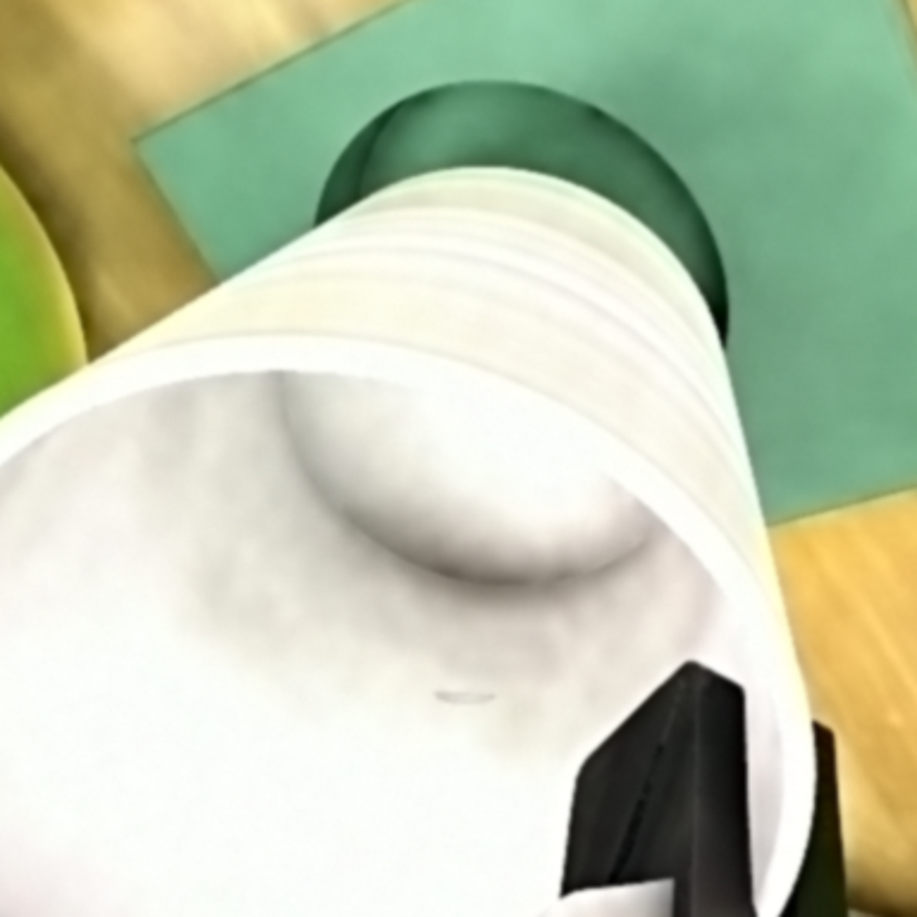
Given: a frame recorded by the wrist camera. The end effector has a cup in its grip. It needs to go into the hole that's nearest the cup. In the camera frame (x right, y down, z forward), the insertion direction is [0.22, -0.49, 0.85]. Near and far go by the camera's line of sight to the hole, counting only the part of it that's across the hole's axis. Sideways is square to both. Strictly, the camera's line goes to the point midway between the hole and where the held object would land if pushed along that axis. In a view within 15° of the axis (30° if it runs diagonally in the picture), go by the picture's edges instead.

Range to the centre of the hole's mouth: 19.0 cm
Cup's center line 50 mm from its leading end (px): [429, 575]
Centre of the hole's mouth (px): [514, 299]
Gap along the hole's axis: 23.3 mm
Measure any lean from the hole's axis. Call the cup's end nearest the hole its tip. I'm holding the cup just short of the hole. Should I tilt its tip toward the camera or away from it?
Toward the camera.
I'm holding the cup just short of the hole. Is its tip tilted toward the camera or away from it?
Away from the camera.
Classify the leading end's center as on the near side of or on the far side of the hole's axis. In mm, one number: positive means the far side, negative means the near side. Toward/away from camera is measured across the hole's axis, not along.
0.3
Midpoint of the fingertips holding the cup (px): [691, 750]
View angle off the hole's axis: 30°
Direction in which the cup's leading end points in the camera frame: [0.03, -0.39, 0.92]
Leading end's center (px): [499, 393]
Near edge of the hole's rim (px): [635, 131]
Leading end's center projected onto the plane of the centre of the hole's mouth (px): [546, 325]
